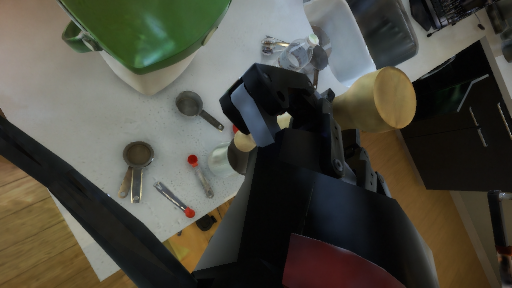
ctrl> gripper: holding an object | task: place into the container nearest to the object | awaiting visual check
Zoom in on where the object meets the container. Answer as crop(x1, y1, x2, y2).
crop(170, 90, 280, 200)
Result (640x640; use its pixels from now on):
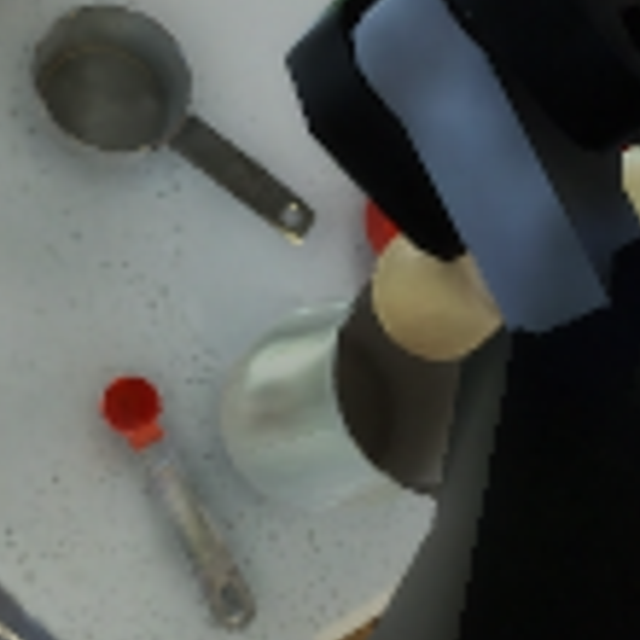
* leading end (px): [436, 292]
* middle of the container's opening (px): [450, 374]
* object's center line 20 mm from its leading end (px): [457, 285]
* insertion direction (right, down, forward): [-0.43, 0.15, 0.89]
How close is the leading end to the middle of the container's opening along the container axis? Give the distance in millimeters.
Hard to tell from this far: probably 0 to 18 mm. A closer look would help.
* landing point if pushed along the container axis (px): [423, 297]
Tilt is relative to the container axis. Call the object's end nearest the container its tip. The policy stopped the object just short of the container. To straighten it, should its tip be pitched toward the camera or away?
Its tip should be pitched toward the camera.
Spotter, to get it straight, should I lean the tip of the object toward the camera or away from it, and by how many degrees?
Toward the camera, 5.1°
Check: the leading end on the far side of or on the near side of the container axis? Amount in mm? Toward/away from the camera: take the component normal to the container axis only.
0 mm
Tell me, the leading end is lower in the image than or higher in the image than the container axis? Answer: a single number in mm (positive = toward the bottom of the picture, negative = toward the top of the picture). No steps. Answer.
-26
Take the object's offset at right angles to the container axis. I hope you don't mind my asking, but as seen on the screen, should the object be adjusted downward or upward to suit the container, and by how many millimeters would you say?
Downward, 26 mm
